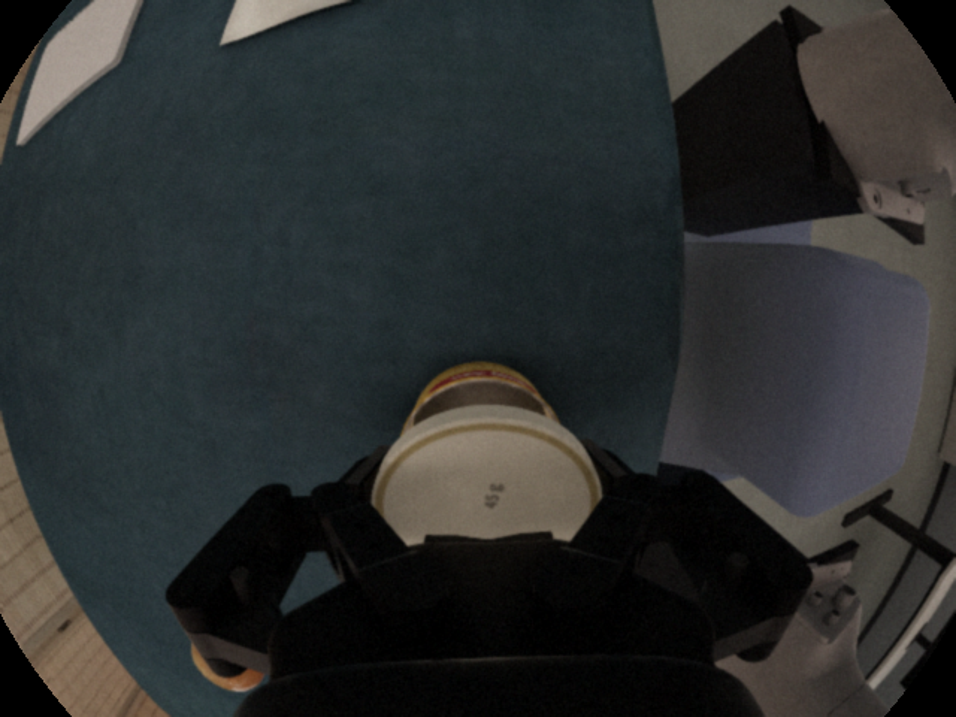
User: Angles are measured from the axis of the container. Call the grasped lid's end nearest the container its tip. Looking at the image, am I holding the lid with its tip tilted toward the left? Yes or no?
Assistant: No
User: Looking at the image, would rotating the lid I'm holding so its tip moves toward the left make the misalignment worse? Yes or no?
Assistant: No
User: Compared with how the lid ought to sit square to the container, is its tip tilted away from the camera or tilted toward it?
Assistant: Toward it
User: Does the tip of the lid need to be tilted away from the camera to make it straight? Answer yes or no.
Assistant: yes
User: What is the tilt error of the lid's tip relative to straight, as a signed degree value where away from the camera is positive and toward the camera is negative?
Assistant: -8°
